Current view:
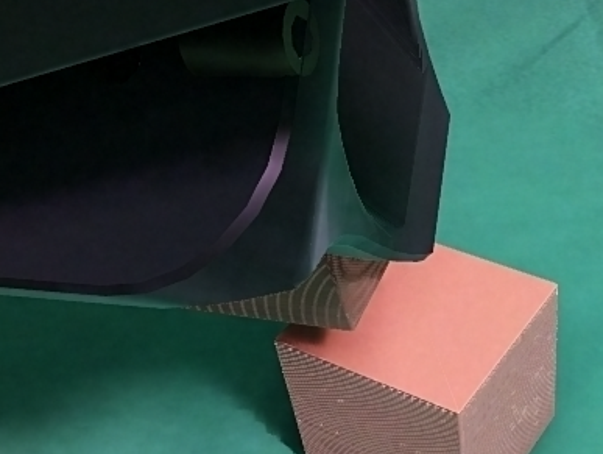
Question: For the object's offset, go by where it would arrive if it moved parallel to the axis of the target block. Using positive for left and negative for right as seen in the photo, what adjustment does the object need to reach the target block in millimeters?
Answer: -15.8 mm

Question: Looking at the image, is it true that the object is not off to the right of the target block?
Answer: Yes

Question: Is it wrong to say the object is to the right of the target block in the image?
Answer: Yes

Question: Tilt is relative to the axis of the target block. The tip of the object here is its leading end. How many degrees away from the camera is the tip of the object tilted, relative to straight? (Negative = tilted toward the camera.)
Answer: 2°

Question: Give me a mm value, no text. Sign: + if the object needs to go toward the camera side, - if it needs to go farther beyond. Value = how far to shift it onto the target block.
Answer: 7.9

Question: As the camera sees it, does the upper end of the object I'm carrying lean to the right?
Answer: No

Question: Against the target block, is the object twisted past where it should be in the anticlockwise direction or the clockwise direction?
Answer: anticlockwise

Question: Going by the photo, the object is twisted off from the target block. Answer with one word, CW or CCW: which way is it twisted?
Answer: CCW
